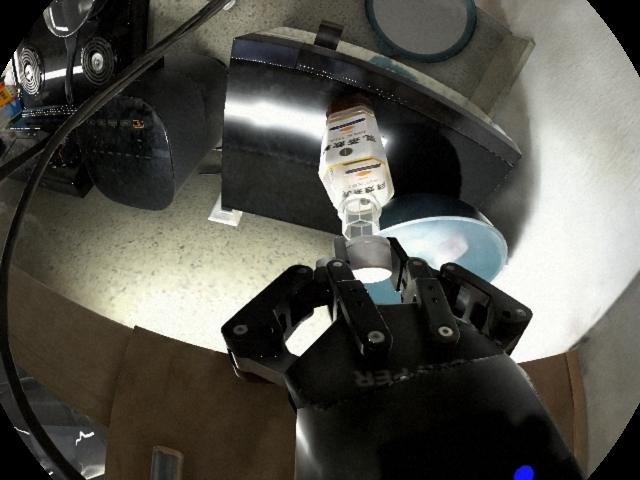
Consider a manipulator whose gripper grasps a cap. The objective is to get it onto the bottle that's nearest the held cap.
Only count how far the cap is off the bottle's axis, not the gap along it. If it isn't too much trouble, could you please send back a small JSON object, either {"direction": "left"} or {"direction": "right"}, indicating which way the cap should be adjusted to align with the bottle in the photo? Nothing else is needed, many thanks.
{"direction": "left"}

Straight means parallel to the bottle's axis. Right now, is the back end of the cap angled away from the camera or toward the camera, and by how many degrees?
Away from the camera, 14 degrees

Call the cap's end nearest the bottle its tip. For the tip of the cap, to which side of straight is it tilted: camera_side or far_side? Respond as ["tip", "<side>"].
["tip", "camera_side"]
